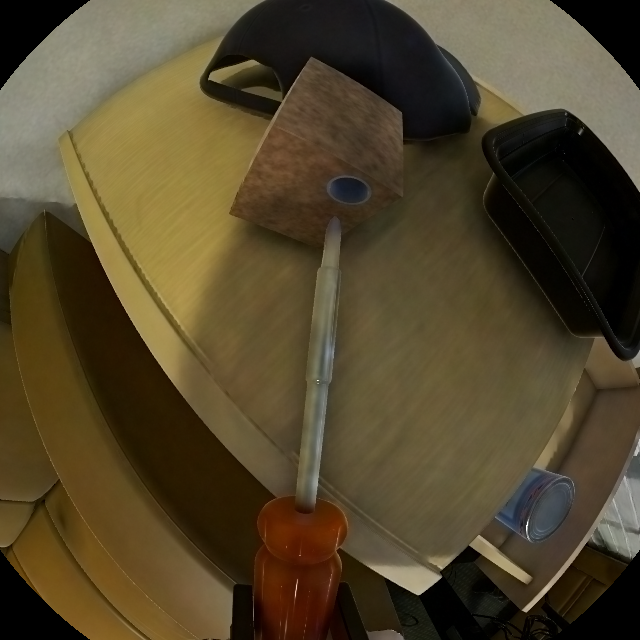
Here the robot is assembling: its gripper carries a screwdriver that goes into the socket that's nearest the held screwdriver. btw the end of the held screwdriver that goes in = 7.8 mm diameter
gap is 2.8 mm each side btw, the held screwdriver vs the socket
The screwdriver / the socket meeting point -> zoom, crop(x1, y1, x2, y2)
crop(240, 130, 400, 290)
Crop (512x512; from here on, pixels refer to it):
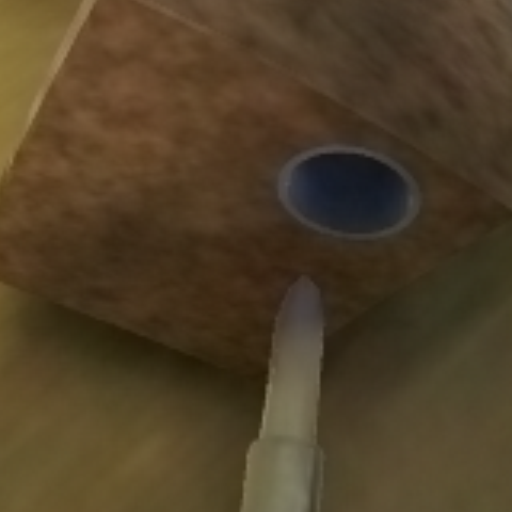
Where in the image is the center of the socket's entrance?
(348,194)
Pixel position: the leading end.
(303,277)
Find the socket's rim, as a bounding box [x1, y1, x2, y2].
[286, 152, 411, 233]
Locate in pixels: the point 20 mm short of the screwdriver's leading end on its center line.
(288,436)
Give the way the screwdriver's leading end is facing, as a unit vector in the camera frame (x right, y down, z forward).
[0.10, -0.97, 0.22]
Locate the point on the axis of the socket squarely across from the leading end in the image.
(342,230)
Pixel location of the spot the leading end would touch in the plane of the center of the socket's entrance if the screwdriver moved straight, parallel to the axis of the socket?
(309,243)
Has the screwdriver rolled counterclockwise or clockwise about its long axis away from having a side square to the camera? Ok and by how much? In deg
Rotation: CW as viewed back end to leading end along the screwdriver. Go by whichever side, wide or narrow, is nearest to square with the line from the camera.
clockwise, 14 degrees
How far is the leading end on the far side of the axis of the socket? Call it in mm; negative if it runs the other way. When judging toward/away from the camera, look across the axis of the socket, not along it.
+9.8
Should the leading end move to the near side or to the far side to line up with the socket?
near side
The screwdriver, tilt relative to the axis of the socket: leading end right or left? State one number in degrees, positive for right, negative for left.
-4
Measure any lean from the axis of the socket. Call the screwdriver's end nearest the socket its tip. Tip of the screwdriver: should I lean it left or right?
Right.
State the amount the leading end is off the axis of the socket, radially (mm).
10.3 mm
